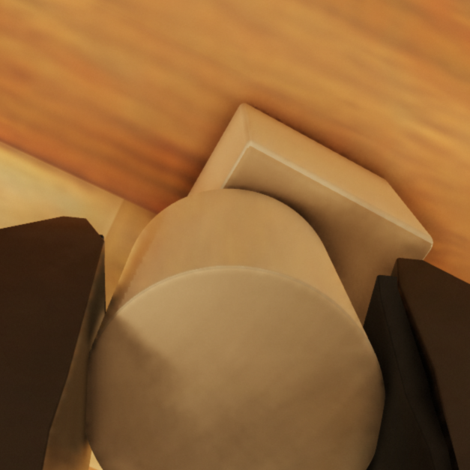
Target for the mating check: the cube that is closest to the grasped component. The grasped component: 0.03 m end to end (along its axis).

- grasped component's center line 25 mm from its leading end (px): [230, 383]
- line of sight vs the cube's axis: 27.0°
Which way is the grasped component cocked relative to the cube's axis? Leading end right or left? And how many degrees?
left, 0.6°
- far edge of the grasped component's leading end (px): [240, 381]
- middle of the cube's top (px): [288, 278]
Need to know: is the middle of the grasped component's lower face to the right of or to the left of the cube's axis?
left
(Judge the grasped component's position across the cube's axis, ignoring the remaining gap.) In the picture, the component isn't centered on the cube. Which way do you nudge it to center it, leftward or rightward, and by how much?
Rightward, 8.6 mm
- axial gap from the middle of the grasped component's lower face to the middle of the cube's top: 2.3 mm
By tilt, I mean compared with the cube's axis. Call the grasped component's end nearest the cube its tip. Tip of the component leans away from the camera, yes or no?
Yes
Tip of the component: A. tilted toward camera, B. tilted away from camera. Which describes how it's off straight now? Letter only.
B
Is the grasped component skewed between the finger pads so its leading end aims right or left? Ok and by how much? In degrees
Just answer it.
left, 0.2°
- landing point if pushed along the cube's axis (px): [227, 281]
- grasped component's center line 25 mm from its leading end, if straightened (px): [230, 401]
